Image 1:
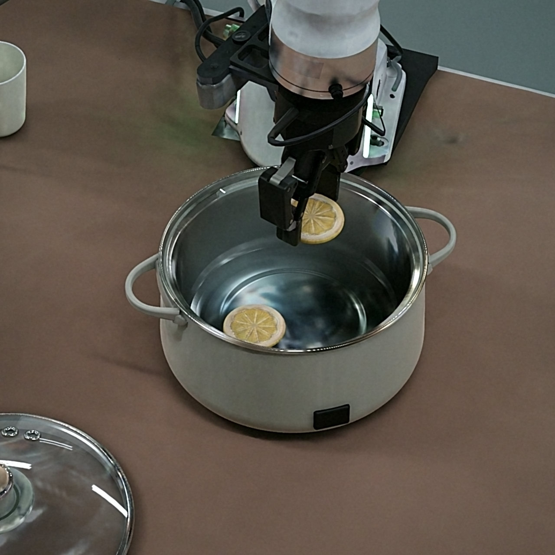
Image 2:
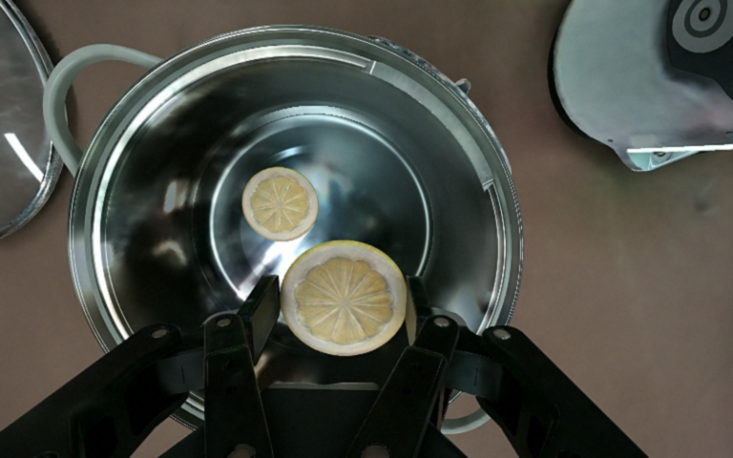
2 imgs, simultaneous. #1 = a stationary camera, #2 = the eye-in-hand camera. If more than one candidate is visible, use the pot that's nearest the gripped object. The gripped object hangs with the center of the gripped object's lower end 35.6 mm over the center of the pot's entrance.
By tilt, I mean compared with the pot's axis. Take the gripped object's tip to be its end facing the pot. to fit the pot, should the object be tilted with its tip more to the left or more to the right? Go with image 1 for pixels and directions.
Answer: right

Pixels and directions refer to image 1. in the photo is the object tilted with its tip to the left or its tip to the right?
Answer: left

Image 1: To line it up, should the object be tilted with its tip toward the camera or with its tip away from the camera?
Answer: Tilt it 4° with its tip toward the camera.

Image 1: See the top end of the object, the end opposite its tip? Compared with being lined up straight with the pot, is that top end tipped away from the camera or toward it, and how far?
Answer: Toward the camera, 4 degrees.

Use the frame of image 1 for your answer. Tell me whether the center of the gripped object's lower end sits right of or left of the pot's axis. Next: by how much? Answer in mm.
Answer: right, 15.1 mm

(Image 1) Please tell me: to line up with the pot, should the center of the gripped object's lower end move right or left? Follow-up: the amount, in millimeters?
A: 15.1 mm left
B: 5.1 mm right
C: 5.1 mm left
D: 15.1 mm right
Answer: A

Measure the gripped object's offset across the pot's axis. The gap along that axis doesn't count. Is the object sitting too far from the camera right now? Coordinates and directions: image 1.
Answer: Yes

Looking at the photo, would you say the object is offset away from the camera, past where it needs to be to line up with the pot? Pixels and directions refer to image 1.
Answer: Yes
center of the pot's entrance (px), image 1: (293, 261)
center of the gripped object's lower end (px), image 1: (310, 219)
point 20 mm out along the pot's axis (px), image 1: (293, 245)
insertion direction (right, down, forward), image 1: [0.00, 0.71, 0.70]
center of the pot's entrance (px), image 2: (305, 266)
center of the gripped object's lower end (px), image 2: (344, 298)
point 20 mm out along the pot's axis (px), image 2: (299, 279)
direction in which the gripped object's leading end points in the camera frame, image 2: [-0.01, -0.31, 0.95]
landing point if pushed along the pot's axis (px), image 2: (346, 272)
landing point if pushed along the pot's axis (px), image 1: (309, 248)
